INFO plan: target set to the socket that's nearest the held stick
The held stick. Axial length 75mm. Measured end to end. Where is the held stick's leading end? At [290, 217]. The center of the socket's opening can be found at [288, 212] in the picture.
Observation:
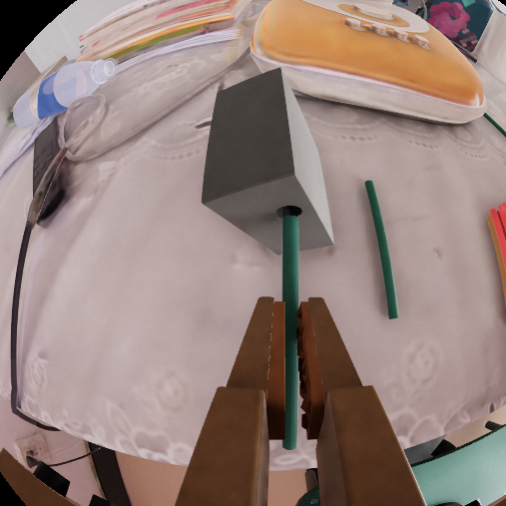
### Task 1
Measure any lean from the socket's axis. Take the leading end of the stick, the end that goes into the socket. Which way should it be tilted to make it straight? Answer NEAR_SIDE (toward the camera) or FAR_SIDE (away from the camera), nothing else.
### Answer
FAR_SIDE
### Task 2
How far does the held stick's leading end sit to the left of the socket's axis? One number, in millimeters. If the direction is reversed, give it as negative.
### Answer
-0.4
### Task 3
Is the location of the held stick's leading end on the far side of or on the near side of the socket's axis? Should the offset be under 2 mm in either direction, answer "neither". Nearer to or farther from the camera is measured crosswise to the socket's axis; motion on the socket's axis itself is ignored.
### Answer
neither
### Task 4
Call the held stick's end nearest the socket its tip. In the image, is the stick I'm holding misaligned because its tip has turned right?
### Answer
Yes
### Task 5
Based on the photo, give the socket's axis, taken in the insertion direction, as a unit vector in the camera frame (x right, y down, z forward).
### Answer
[-0.08, -0.97, 0.22]
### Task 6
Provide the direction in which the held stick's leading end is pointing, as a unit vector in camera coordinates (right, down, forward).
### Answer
[0.00, -1.00, 0.08]
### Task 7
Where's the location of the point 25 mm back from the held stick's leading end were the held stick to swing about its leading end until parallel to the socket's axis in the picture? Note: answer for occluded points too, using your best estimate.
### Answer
[297, 298]
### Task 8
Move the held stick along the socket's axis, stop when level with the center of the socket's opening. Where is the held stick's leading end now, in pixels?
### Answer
[289, 212]
